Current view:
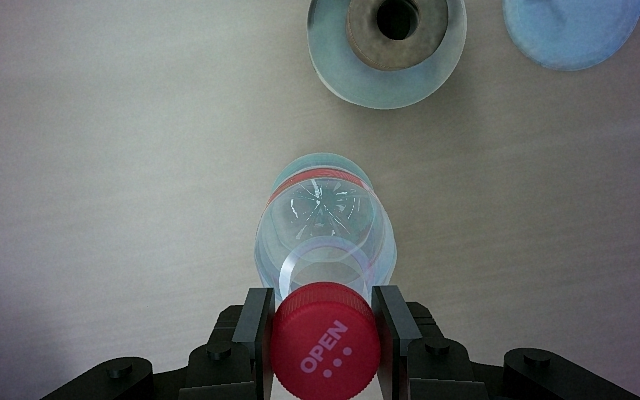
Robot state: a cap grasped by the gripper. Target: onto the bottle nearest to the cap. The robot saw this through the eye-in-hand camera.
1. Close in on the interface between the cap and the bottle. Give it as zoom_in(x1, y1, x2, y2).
zoom_in(200, 140, 460, 400)
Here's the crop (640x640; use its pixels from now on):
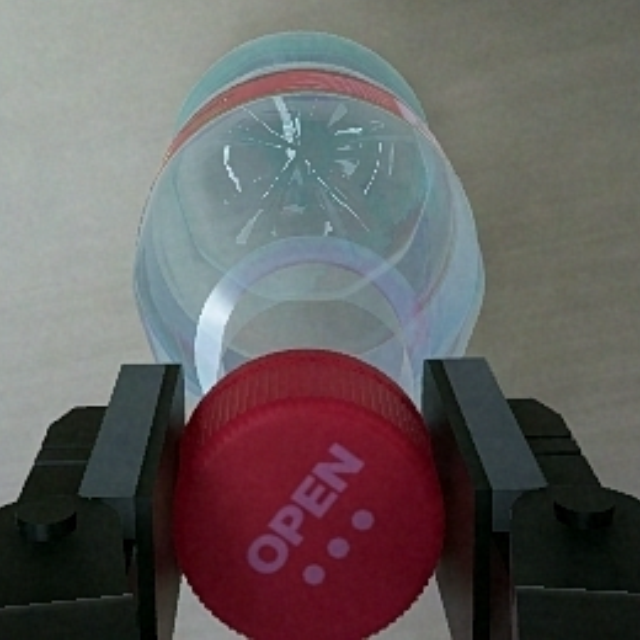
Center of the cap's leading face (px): (305, 470)
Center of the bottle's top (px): (312, 352)
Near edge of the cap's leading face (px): (299, 347)
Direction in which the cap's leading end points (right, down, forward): [-0.02, -0.18, 0.98]
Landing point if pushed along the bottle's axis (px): (302, 369)
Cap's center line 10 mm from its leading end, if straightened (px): (307, 510)
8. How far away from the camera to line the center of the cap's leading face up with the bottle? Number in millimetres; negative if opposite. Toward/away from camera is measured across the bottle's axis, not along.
-2
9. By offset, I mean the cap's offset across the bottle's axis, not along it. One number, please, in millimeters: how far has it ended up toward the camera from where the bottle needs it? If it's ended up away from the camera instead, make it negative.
-2 mm
